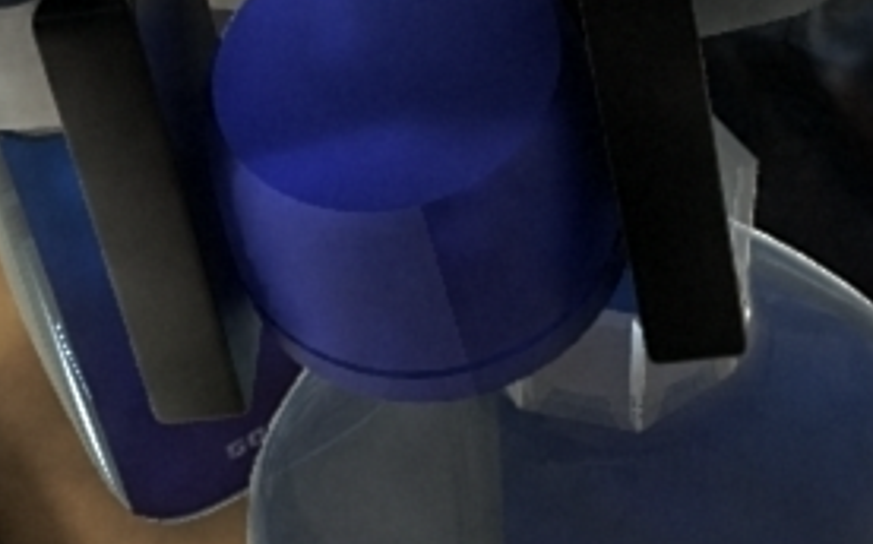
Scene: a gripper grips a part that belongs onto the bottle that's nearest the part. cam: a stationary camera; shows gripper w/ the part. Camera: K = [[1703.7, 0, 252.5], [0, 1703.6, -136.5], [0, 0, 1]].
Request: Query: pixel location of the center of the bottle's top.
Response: (599, 188)
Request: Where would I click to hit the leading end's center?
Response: (433, 221)
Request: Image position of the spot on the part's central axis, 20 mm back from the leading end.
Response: (386, 72)
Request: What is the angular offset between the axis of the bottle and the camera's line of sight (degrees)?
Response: 33°
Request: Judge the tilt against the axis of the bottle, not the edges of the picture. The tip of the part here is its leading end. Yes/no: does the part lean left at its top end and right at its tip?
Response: yes
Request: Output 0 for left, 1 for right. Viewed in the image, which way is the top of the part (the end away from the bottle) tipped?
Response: 0
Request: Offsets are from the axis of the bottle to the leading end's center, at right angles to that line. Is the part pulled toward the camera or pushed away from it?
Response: pulled
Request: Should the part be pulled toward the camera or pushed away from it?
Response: pushed
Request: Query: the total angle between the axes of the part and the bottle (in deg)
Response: 6°
